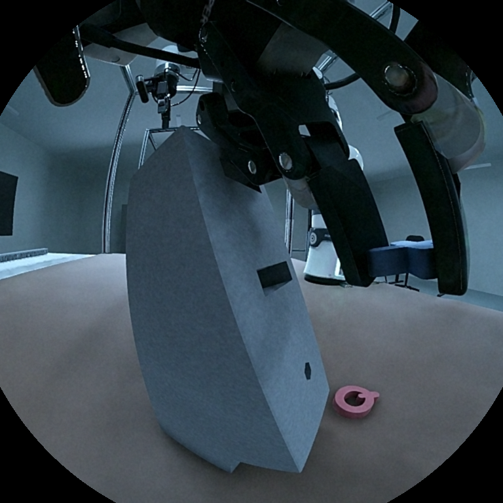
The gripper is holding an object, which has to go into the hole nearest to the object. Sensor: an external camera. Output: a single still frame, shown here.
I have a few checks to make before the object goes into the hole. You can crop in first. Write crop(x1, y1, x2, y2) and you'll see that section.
crop(170, 140, 450, 420)
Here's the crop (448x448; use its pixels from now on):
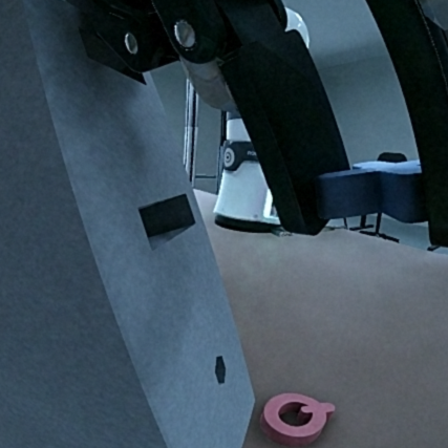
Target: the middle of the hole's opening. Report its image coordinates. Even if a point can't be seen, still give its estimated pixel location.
(172, 217)
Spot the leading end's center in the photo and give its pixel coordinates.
(316, 197)
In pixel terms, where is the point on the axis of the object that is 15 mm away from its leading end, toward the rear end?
(384, 186)
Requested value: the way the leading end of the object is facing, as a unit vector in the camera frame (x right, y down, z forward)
[-0.92, 0.13, 0.37]
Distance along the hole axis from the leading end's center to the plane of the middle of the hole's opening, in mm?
34.2 mm
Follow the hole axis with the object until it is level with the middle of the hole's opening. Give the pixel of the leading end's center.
(163, 245)
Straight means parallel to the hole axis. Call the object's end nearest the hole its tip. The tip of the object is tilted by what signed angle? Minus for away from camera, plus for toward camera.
+7°
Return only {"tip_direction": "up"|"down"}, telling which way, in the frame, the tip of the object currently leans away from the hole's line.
{"tip_direction": "up"}
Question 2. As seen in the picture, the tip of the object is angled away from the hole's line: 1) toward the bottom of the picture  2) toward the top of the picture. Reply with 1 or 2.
2
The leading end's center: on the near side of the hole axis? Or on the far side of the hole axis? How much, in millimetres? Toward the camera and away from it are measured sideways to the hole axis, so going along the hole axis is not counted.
Near side, 9.5 mm
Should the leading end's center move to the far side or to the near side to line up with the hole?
Far side
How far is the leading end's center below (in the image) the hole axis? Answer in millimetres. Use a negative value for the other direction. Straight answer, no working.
5.9
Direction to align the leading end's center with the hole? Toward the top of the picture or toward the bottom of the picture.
Up
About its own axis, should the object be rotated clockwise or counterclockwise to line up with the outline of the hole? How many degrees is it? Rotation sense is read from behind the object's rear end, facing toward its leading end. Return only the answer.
Clockwise, 4°
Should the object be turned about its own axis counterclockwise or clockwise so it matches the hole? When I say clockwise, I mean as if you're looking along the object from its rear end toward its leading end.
Clockwise
